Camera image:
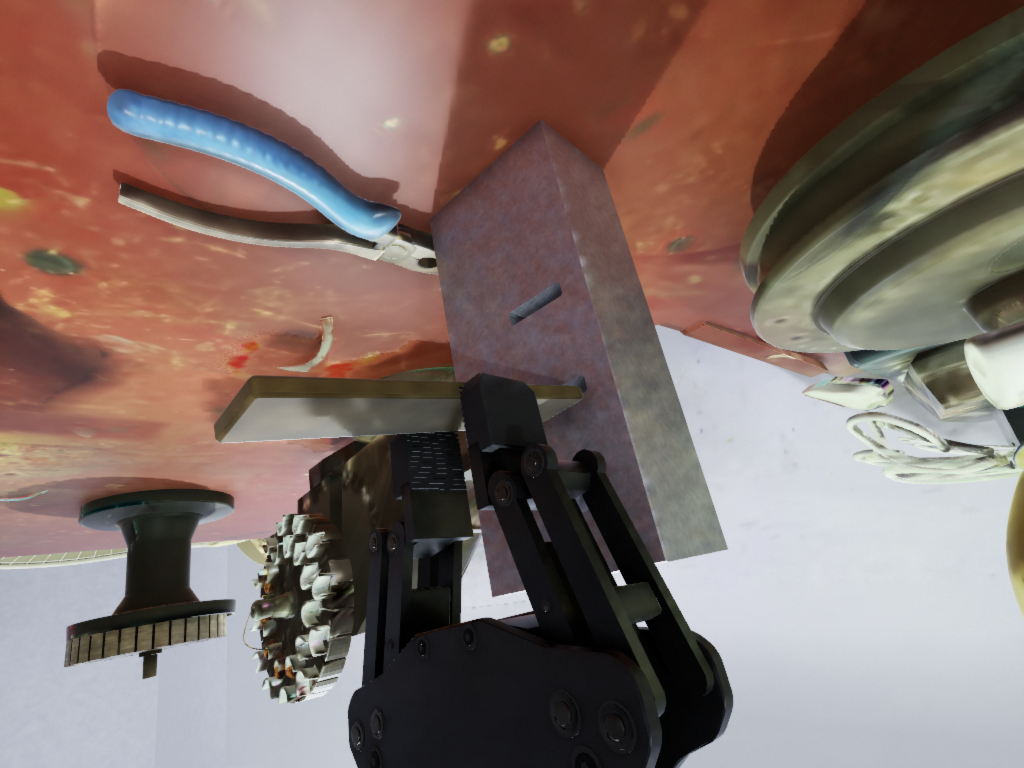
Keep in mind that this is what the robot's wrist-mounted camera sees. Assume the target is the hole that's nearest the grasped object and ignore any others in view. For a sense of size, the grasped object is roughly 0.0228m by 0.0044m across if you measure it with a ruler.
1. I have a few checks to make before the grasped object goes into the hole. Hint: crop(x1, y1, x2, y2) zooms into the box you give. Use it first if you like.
crop(320, 250, 640, 570)
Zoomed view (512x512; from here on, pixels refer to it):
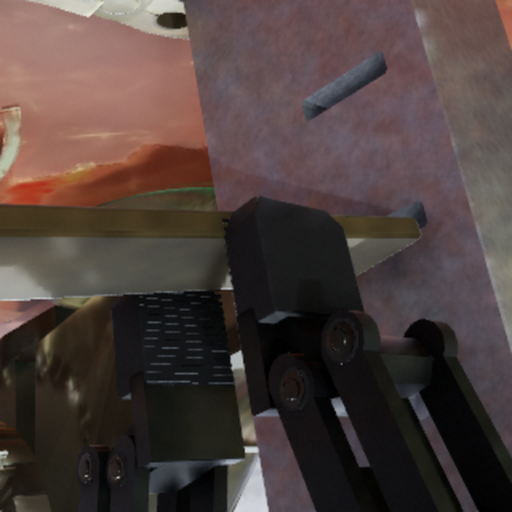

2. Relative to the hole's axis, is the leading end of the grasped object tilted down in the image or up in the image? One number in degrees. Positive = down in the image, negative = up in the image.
-7

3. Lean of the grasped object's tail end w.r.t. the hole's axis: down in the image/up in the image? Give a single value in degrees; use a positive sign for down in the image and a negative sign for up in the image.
7

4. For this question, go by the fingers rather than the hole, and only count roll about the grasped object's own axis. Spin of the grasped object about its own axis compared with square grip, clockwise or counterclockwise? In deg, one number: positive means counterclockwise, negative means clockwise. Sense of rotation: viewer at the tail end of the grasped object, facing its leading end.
1

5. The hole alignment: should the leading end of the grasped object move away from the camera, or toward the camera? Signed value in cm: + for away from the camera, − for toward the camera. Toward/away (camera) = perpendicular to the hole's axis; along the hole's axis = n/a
0.38

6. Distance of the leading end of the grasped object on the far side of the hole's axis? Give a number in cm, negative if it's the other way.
-0.38
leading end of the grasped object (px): (379, 251)
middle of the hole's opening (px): (378, 234)
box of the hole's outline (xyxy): [332, 198, 428, 267]
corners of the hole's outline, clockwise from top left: (332, 242), (421, 198), (428, 224), (337, 267)
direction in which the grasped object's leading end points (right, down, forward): [0.70, 0.02, 0.71]
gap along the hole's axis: 0.32 cm
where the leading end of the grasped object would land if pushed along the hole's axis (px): (389, 253)
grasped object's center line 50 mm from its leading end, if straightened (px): (183, 213)
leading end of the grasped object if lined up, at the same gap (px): (368, 232)
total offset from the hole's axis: 0.50 cm
